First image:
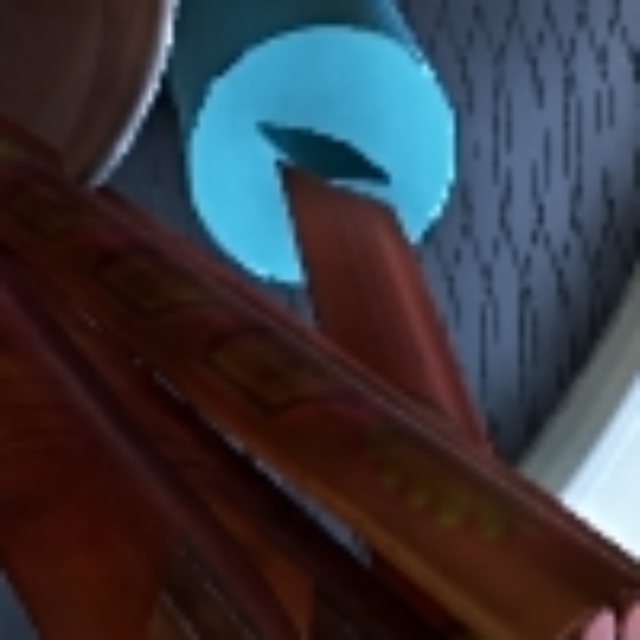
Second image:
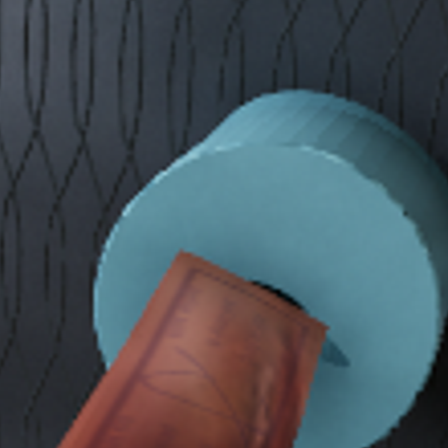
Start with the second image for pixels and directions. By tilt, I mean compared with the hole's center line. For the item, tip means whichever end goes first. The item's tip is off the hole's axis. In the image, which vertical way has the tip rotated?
Up

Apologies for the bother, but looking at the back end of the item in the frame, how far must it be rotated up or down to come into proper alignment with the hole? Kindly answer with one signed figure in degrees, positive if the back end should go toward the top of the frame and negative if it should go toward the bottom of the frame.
+5°

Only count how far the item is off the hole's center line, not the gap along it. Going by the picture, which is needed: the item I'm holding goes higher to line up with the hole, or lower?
lower

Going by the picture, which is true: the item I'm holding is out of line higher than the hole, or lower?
higher

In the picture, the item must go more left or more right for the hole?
More right
